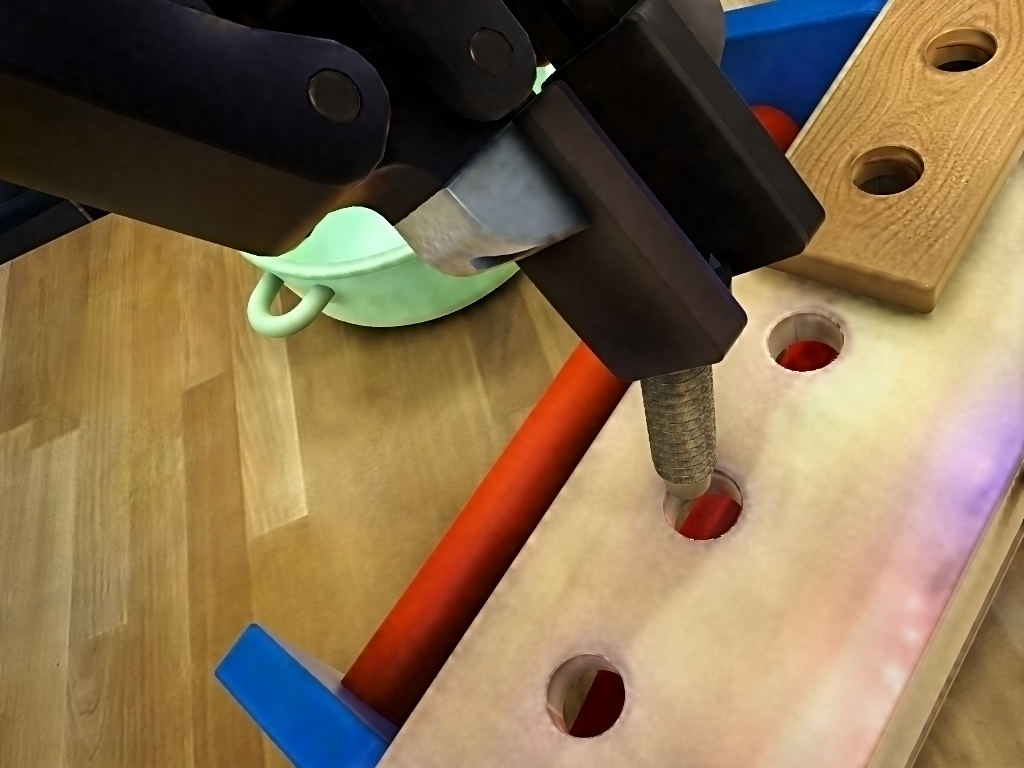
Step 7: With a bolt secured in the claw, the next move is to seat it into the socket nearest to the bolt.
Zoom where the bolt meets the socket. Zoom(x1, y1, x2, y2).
zoom(550, 340, 830, 620)
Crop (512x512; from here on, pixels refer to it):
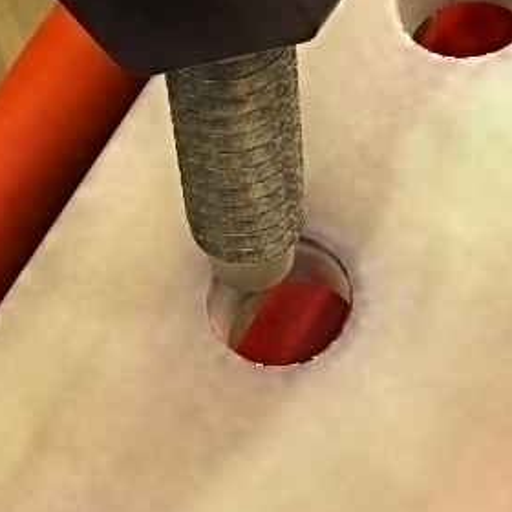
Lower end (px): (251, 260)
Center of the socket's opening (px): (279, 299)
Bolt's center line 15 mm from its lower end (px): (241, 169)
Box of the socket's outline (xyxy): [210, 237, 349, 364]
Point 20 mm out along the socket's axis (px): (245, 209)
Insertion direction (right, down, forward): [0.32, 0.52, 0.79]
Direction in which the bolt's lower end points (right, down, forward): [0.21, 0.64, 0.74]
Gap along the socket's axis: 6.7 mm
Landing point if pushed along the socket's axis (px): (262, 288)

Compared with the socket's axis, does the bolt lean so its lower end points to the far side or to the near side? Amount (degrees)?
6 deg to the near side

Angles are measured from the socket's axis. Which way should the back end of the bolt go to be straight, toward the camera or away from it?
Toward the camera, by 6°.

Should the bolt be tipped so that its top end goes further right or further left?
left

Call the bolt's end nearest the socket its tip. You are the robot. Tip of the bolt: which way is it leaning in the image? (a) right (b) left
b

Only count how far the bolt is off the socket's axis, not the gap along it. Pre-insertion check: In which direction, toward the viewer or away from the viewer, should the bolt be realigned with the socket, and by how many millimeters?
Toward the viewer, 1.8 mm

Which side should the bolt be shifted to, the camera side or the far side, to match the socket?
The camera side, 1.8 mm.
